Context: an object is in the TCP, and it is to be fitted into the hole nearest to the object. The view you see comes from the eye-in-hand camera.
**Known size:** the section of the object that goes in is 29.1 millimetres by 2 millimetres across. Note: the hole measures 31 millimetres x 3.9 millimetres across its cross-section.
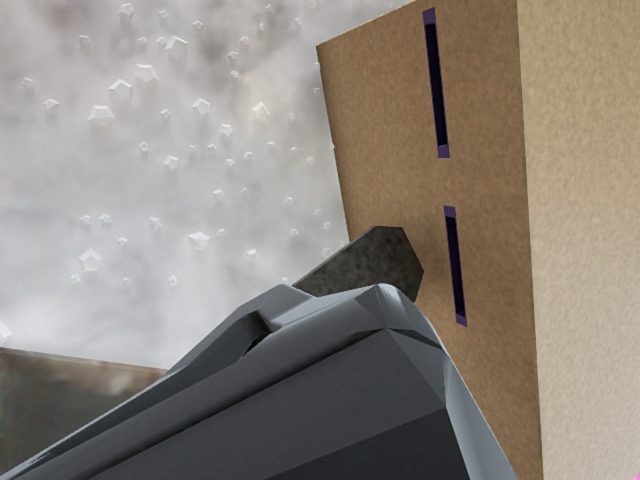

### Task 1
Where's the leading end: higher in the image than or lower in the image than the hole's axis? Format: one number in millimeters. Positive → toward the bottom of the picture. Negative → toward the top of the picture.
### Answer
-9.8
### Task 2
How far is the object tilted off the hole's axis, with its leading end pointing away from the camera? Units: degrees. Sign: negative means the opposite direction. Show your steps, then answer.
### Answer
Leading end at [411, 249]
10 mm back along its center line: [390, 267]
If it were straight, that would be at [384, 259]
The difference has a component of 0.8 px nearer to the camera
At about 1.66 px/mm, that's 0.8 / 1.66 = 0.5 mm
Its tail end leans asin(0.5 / 10) = 3° that way, so its leading end points further from the camera
Answer: +3
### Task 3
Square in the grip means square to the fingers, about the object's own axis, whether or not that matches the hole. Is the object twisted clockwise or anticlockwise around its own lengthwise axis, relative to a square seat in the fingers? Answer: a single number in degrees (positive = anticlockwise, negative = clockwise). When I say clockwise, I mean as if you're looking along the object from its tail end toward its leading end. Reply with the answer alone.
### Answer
+1
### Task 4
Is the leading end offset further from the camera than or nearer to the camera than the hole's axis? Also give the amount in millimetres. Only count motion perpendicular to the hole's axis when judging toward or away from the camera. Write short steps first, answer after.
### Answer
Leading end at [411, 249], hole at [455, 267]
Gap along the axis ≈ 5.8 mm
Pushed straight in, it lands at [426, 244]
Its miss has a component of 18.4 px further from the camera
Scale that way ≈ 1.99 px/mm
Offset = 18.4 / 1.99 = 9.2 mm
Answer: 9.2 mm further
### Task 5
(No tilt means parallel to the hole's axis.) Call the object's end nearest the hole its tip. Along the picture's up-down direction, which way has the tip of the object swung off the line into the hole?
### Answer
Upward
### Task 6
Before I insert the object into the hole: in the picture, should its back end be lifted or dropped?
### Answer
Lifted
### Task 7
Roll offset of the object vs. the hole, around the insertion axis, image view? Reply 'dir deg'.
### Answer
ccw 9
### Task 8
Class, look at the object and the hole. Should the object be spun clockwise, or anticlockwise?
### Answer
clockwise
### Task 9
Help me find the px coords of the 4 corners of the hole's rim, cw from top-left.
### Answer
[445, 216], [455, 217], [465, 317], [456, 313]
